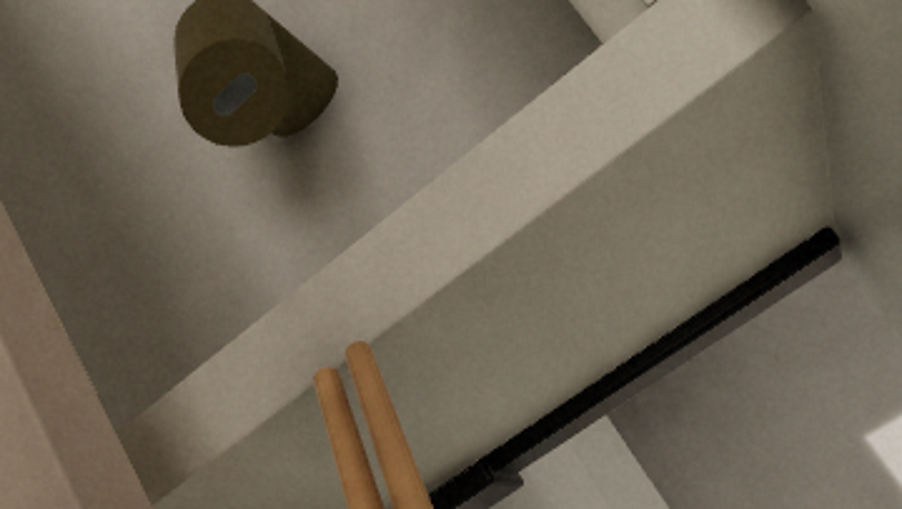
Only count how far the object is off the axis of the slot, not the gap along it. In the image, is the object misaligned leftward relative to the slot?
No
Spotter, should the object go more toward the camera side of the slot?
No
